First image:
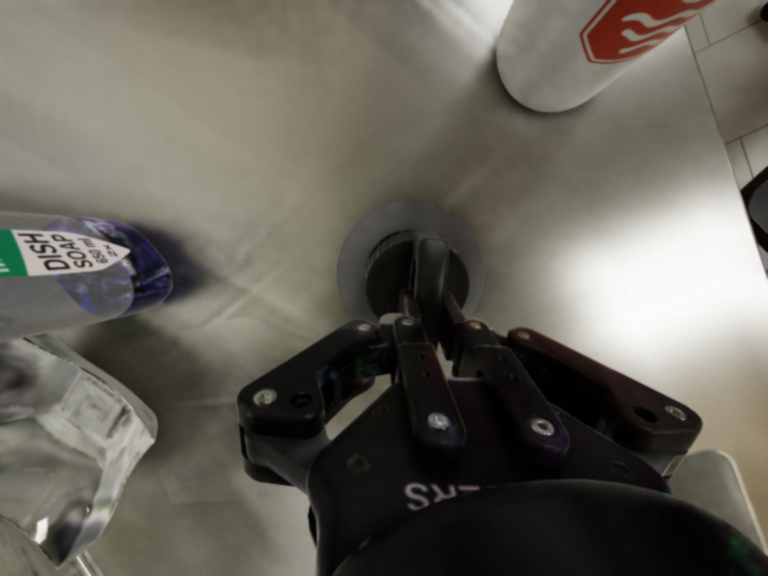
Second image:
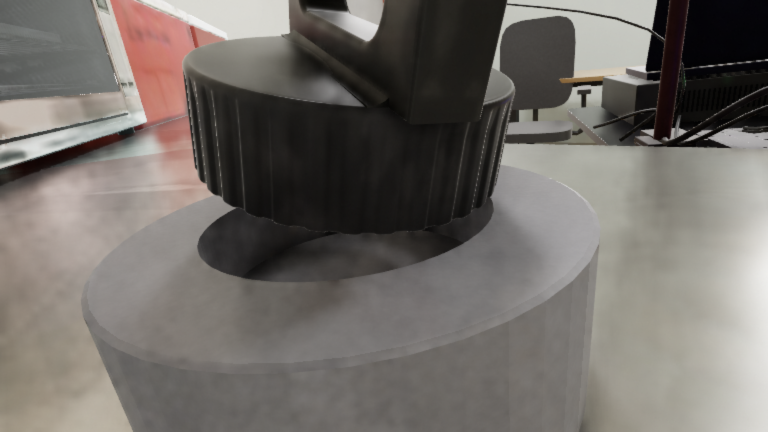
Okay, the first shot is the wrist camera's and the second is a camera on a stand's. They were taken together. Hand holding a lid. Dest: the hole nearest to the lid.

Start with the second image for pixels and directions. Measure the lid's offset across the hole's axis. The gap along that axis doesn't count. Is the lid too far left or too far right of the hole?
right
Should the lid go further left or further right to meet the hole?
left
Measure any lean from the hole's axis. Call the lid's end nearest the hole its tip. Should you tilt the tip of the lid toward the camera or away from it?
toward
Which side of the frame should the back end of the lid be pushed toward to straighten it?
Left
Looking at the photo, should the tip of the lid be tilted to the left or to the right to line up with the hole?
To the right.
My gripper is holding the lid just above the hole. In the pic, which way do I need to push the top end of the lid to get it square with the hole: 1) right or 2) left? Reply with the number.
2
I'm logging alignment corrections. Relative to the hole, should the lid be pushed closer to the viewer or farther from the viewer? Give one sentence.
It should be pushed closer to the viewer.
